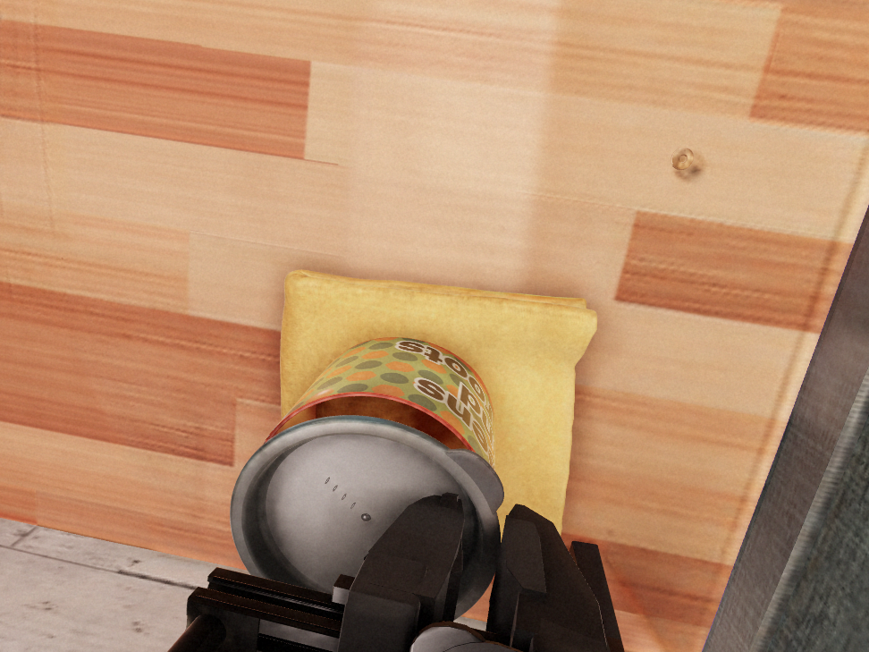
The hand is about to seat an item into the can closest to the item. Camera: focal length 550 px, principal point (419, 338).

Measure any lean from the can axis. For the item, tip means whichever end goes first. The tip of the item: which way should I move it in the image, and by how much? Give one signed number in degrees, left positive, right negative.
-3.0°

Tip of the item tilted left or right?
Left

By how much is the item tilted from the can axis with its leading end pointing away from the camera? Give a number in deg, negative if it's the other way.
-4.7

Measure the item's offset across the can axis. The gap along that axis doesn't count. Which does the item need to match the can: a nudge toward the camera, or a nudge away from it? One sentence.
It needs a nudge toward the camera.

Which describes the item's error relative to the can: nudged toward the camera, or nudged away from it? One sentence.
It's nudged away from the camera.

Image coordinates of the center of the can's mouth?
(369, 507)

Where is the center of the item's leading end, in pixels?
(367, 520)

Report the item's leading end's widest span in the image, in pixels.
221 px

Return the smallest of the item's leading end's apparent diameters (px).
175 px

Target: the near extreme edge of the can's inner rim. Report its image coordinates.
(408, 404)

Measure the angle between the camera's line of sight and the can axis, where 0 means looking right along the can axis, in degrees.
35.6 degrees

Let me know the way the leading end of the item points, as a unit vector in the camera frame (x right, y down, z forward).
[0.11, -0.37, 0.92]

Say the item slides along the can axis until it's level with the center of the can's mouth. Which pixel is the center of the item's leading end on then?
(370, 513)

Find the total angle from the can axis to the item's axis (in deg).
5.6 degrees
